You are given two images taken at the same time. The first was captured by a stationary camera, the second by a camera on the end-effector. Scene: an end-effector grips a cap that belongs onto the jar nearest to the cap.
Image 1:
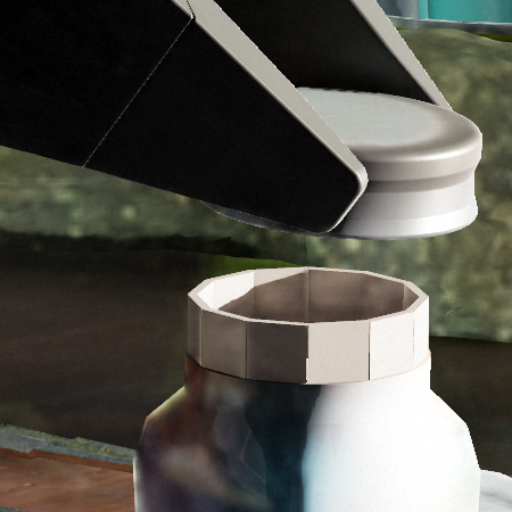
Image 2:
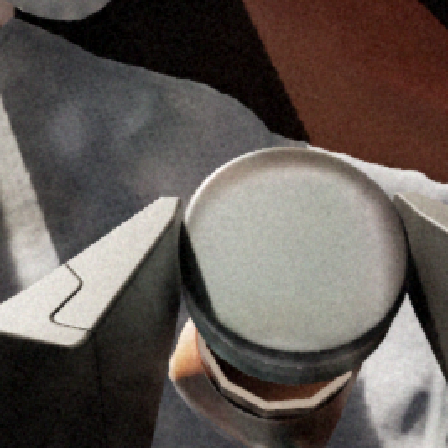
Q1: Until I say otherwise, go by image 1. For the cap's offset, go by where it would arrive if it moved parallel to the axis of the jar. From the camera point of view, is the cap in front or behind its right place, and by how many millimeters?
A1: In front, 2.5 mm

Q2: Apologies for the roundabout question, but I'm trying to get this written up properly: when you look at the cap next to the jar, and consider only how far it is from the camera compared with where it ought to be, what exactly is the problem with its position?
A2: It's too close to the camera

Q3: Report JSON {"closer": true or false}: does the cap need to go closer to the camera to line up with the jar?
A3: {"closer": false}

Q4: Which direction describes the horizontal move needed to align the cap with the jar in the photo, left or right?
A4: Left

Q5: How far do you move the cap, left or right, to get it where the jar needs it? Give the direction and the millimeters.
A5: 3.9 mm left

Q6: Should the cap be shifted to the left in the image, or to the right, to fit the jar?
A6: It should be shifted to the left.

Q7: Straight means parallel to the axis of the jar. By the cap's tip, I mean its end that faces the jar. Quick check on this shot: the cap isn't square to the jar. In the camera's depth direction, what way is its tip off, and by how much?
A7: Away from the camera, 2°

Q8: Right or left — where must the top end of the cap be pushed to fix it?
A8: It must be pushed to the left.
